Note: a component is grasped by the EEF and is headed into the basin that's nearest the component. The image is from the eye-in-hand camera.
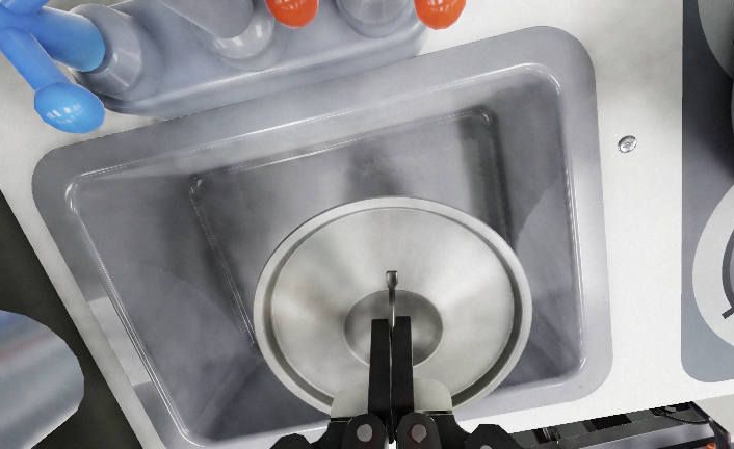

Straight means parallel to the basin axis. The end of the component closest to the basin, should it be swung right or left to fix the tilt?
It should be swung right.
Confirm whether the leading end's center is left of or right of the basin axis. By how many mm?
26.7 mm right
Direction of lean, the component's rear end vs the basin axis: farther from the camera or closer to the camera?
Farther
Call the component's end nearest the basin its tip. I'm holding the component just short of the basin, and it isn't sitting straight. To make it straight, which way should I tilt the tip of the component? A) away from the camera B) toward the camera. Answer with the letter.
A
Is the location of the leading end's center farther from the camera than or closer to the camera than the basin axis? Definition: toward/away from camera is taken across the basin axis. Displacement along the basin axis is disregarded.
Farther
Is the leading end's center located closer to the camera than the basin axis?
No
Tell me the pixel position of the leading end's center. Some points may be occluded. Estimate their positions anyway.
(393,318)
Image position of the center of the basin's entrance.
(343,287)
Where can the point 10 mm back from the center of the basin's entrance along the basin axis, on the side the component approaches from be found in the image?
(339,297)
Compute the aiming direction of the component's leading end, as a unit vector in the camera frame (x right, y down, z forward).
[-0.02, -0.35, 0.94]
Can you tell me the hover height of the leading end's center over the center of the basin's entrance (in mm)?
11.0
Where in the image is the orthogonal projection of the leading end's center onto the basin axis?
(338,298)
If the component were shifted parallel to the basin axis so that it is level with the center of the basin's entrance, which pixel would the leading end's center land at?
(393,306)
